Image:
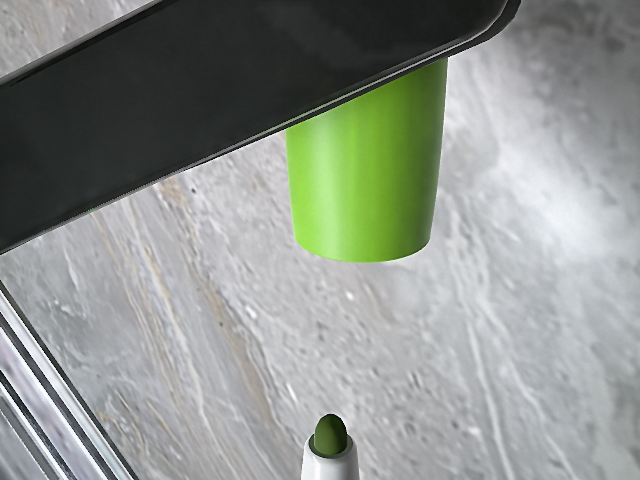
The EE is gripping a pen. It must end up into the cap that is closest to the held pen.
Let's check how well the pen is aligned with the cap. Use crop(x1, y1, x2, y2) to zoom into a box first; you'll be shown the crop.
crop(150, 100, 530, 480)
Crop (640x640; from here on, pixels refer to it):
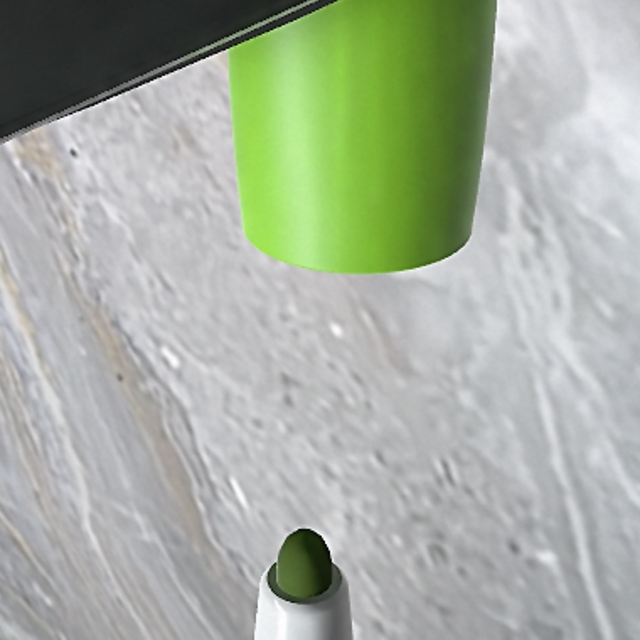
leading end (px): [304, 532]
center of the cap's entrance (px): [356, 225]
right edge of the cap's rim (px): [458, 226]
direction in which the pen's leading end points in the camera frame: [0.00, -0.90, -0.44]
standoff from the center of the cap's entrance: 11.4 mm
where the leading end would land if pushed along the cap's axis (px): [304, 306]
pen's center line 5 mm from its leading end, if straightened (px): [304, 620]
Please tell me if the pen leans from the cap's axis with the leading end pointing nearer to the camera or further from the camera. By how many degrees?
2.3 deg nearer
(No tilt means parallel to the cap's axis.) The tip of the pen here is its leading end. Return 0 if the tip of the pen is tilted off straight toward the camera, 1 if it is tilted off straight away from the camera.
0
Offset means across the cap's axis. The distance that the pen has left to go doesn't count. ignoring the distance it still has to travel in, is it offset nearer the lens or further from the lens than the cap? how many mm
nearer the lens, 8.5 mm
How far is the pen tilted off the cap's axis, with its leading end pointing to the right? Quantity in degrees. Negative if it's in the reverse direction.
0.5
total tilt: 2.4 deg
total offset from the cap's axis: 8.8 mm
